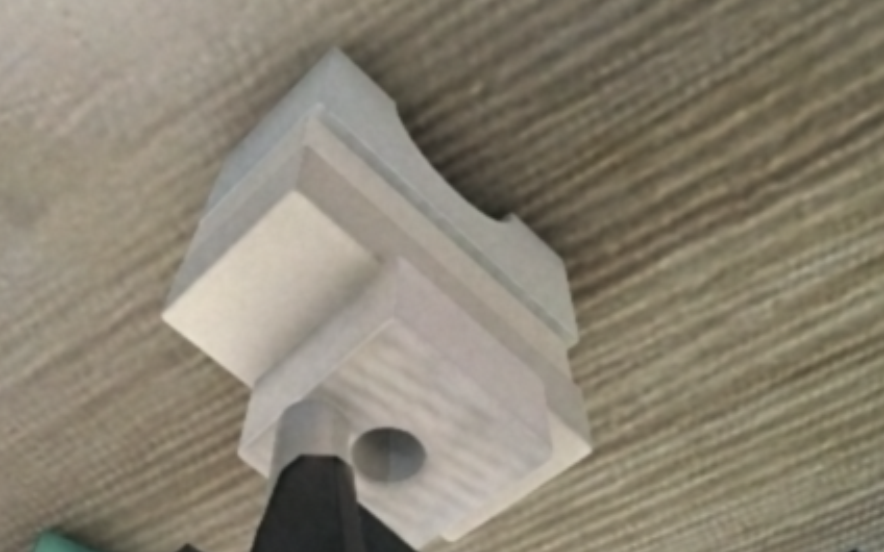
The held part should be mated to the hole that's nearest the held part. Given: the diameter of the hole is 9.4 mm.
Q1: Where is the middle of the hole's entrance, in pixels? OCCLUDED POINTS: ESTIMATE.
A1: (387, 459)

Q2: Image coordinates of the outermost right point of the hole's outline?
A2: (425, 463)

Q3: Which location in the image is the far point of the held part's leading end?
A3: (310, 457)

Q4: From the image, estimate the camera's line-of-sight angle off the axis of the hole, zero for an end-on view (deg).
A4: 40

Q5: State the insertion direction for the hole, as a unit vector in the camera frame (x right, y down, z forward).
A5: [0.13, -0.55, 0.83]

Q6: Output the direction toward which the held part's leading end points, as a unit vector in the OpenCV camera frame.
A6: [0.09, -0.51, 0.86]

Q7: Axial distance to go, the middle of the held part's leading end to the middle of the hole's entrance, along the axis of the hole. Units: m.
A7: 0.0020 m

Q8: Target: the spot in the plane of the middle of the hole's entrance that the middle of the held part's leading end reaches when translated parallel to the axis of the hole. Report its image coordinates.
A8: (314, 418)

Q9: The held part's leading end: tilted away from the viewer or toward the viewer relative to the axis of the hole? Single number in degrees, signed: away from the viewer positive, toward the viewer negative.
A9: 3

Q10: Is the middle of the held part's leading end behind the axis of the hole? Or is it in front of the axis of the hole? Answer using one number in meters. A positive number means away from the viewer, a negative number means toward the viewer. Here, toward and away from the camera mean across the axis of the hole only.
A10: -0.0054
